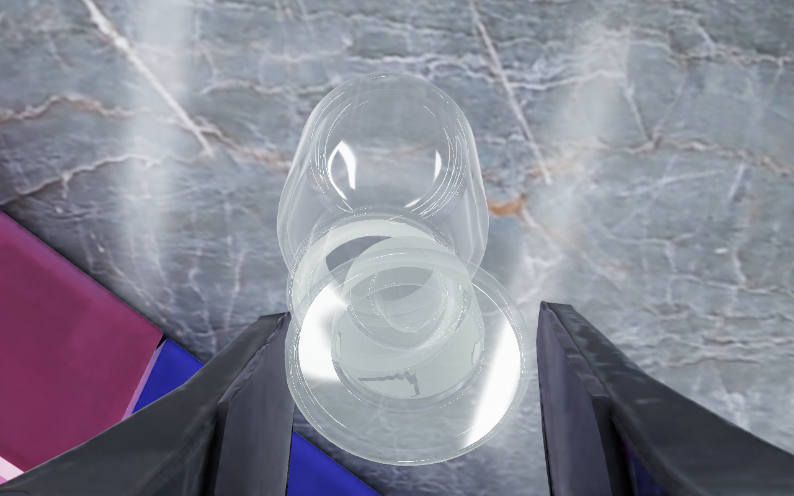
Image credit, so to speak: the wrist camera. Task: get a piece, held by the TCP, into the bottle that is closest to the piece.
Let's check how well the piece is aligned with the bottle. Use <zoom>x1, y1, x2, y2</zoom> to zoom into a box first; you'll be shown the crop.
<zoom>240, 70, 620, 450</zoom>
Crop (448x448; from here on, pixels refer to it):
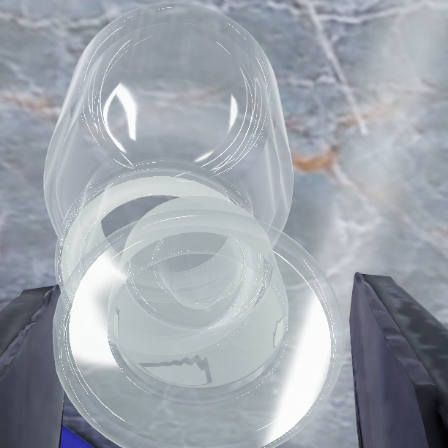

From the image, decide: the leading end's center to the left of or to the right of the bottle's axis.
right

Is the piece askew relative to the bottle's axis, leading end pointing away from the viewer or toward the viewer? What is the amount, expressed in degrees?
toward, 0.4°

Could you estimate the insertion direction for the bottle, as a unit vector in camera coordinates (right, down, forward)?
[0.01, -0.42, 0.91]

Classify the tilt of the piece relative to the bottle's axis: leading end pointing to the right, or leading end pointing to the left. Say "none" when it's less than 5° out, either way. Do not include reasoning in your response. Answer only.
none

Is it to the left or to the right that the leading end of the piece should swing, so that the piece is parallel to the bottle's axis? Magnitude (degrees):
right, 0.4°

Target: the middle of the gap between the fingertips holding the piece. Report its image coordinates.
[195, 275]

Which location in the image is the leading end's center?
[197, 264]

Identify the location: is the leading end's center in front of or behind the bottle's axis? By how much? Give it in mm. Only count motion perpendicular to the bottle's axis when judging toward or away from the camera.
in front, 5.4 mm

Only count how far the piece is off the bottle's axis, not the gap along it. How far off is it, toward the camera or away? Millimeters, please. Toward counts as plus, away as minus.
+5.4 mm

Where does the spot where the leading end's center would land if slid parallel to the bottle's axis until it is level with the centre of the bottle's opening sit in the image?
[198, 239]

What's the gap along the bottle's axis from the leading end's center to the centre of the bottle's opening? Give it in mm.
8.3 mm

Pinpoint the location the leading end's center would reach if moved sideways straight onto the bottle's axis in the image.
[161, 294]

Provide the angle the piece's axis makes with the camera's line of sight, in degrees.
28.0°

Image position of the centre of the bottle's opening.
[162, 268]

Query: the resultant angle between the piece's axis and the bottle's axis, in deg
0.5°
